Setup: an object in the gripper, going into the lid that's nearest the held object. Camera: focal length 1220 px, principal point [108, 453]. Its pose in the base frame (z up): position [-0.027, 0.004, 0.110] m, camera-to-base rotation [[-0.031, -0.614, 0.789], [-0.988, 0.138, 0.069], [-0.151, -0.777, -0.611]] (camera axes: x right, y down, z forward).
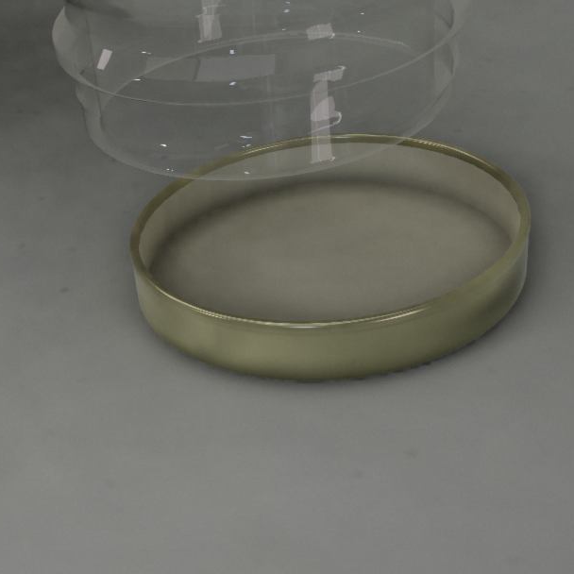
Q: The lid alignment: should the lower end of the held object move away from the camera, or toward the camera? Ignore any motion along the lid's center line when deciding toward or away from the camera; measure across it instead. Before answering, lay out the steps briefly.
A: Bottom at [264, 101], lid at [323, 217]
Gap along the axis ≈ 19.9 mm
Pushed straight in, it lands at [273, 211]
Its miss has a component of 10.9 px away from the camera
Scale that way ≈ 2.81 px/mm
Offset = 10.9 / 2.81 = 3.9 mm
=> toward
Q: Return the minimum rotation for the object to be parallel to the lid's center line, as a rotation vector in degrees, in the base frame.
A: [0, -1, 0]
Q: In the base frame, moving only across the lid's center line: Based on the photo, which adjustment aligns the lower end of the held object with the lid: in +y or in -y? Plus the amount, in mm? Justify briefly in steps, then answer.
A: Move right ≈ 8.4 mm, along [-0.12, -0.99, 0.00]
Move away from the camera ≈ -3.9 mm, along [0.99, -0.12, 0.00]
y: 8.4 × -0.99 + -3.9 × -0.12 = -7.8 mm
=> -y, 7.8 mm
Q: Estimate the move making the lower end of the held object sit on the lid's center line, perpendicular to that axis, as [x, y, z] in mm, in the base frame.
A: [-4.9, -7.8, 0.0]
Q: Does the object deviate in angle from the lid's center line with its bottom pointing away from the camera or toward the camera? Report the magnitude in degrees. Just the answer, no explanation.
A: toward, 1 deg
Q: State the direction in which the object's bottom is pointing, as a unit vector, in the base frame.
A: [-0.01, 0.00, -1.00]
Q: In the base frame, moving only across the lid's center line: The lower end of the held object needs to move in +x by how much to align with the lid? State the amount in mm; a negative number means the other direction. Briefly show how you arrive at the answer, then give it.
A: Move right ≈ 8.4 mm, along [-0.12, -0.99, 0.00]
Move away from the camera ≈ -3.9 mm, along [0.99, -0.12, 0.00]
x: 8.4 × -0.12 + -3.9 × 0.99 = -4.9 mm
=> -4.9
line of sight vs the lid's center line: 62 deg
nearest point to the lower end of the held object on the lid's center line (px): [318, 105]
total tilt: 1 deg
